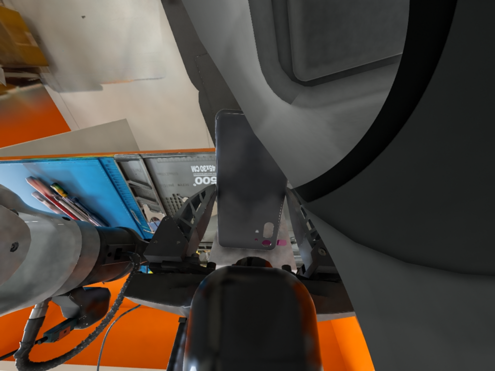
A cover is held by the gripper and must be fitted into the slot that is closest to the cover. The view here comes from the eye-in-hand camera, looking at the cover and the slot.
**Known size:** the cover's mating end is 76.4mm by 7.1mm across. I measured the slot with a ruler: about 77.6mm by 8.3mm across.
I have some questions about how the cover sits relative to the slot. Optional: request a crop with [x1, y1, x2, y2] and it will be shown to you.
[140, 100, 360, 320]
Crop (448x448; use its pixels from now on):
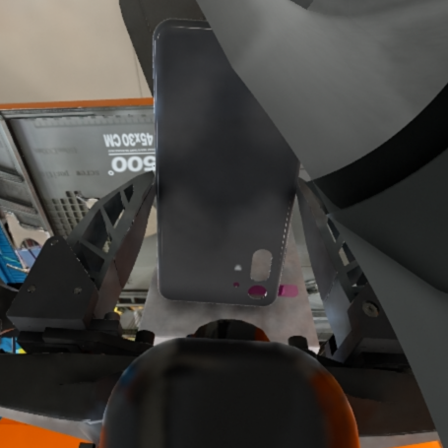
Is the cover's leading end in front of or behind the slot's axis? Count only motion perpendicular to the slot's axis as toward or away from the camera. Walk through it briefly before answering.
Leading end at (216, 301), slot at (228, 286)
Gap along the axis ≈ 2.4 mm
Pushed straight in, it lands at (216, 303)
Its miss has a component of 18.1 px toward the viewer
Scale that way ≈ 1.25 px/mm
Offset = 18.1 / 1.25 = 14.5 mm
Answer: in front
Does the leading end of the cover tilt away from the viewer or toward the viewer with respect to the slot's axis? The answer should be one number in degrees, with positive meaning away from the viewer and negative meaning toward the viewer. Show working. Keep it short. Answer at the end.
If it were straight, the cover would be seen about 37° from end-on
It's seen about 44° from end-on
Its back end leans 44 - 37 = 7° away from the viewer, so its leading end points toward the viewer
Answer: -7
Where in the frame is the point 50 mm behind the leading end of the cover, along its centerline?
(221, 238)
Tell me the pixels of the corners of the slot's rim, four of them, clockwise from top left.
(173, 278), (283, 285), (285, 295), (171, 288)
